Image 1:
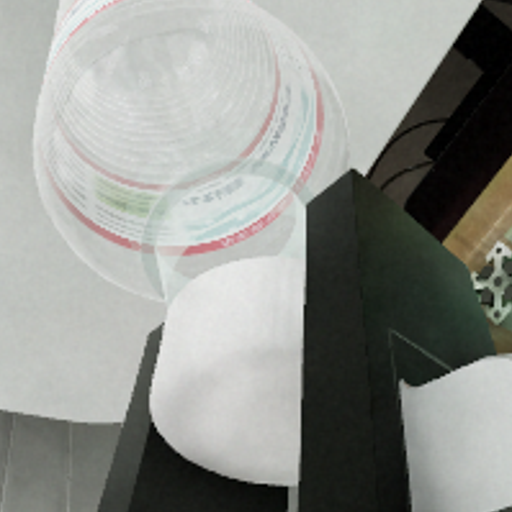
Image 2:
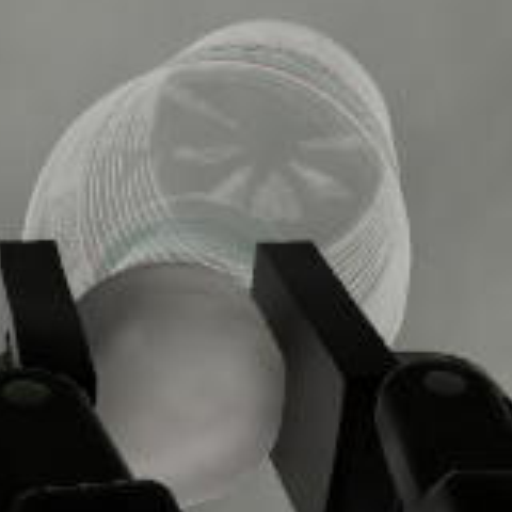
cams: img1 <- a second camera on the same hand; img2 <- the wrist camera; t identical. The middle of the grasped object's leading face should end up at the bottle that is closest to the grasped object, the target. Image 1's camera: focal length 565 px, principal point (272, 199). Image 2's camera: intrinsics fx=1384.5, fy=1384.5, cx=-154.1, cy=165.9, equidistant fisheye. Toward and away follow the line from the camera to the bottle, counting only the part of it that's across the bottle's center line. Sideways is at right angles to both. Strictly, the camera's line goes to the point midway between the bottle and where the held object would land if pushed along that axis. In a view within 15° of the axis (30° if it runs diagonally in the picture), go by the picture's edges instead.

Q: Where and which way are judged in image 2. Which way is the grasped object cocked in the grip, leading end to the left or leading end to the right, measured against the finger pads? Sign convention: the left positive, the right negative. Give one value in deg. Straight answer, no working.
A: 0
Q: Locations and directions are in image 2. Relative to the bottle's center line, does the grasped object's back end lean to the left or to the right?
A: right
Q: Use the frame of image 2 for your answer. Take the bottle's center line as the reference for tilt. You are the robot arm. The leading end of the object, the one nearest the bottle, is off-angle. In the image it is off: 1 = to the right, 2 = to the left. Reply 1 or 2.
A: 2
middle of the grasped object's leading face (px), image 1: (280, 340)
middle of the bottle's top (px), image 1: (235, 245)
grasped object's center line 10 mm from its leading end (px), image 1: (276, 416)
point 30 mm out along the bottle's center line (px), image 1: (296, 393)
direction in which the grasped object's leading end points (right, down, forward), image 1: [0.05, -0.61, 0.79]
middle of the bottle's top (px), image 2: (186, 320)
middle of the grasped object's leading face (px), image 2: (159, 368)
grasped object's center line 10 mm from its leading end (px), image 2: (174, 407)
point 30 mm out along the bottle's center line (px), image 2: (155, 390)
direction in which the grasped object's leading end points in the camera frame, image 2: [0.03, -0.31, 0.95]
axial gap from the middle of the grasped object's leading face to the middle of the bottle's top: 22.1 mm
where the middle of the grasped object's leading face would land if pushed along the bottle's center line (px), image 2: (182, 318)
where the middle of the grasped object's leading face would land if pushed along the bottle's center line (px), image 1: (239, 242)
